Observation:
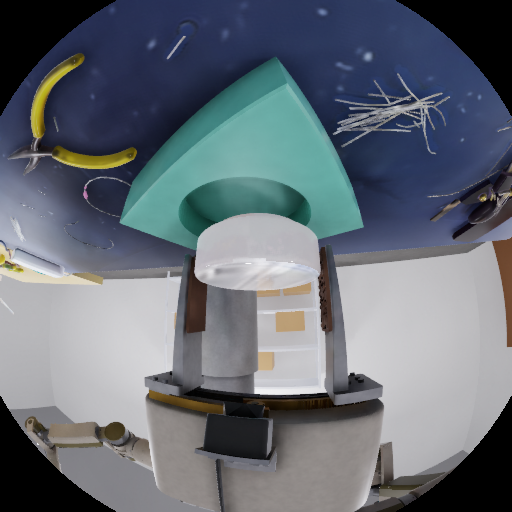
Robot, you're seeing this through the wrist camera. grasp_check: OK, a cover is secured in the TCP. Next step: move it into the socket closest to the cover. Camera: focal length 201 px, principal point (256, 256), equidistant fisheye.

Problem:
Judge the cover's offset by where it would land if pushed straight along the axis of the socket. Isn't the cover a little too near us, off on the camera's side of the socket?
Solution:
No

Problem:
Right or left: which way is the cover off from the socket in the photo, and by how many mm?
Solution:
Right, 8.3 mm

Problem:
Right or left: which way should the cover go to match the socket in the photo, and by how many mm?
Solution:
Left, 8.3 mm

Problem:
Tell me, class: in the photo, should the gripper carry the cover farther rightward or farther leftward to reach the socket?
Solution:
It should carry it farther leftward.
